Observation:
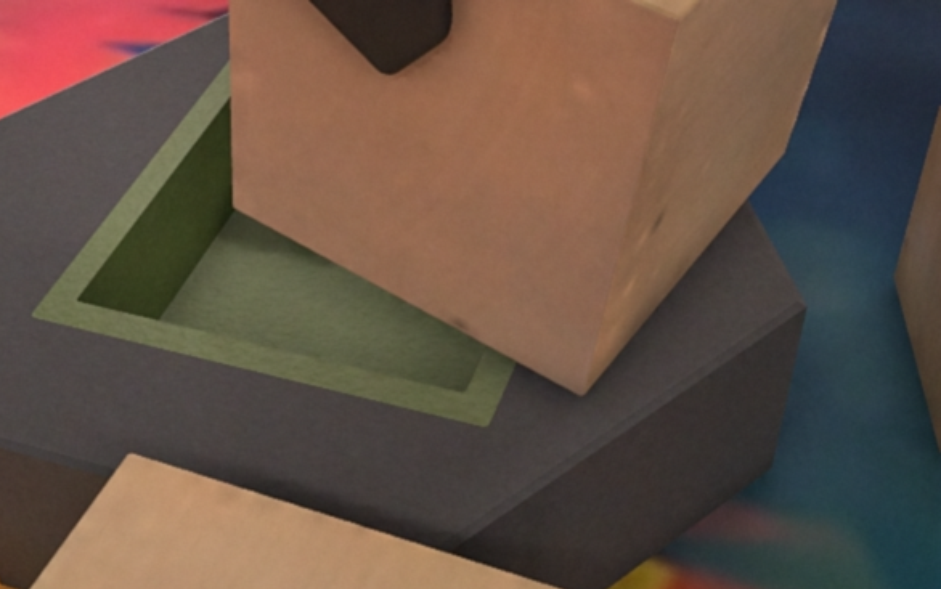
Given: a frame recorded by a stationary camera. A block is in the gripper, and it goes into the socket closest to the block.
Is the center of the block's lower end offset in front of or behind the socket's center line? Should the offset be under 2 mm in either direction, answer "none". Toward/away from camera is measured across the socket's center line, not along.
none
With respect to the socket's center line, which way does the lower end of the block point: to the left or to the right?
Left
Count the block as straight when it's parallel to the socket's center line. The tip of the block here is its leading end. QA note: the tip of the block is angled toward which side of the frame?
Left
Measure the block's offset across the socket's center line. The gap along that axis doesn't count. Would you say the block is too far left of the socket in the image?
No
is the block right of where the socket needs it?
yes
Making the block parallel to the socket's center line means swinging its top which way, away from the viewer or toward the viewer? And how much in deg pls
4° away
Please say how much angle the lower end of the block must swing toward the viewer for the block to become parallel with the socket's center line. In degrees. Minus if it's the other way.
4
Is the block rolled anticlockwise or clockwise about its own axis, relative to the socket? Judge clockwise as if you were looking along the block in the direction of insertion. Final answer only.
Clockwise
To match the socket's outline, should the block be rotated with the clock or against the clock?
against
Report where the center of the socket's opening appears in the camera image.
(344, 209)
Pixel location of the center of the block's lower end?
(515, 180)
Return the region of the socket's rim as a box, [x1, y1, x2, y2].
[75, 68, 589, 393]
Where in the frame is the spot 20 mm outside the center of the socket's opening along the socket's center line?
(336, 96)
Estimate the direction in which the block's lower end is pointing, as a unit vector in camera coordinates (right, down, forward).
[-0.03, 0.65, 0.76]
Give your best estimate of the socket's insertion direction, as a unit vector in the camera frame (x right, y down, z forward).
[0.07, 0.70, 0.71]
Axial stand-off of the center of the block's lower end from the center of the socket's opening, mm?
4.9 mm
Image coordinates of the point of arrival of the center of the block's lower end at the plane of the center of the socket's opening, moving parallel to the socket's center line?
(514, 206)
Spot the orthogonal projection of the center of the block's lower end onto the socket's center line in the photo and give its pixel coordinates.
(342, 183)
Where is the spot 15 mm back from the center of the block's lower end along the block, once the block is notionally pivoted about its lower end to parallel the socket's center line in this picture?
(517, 93)
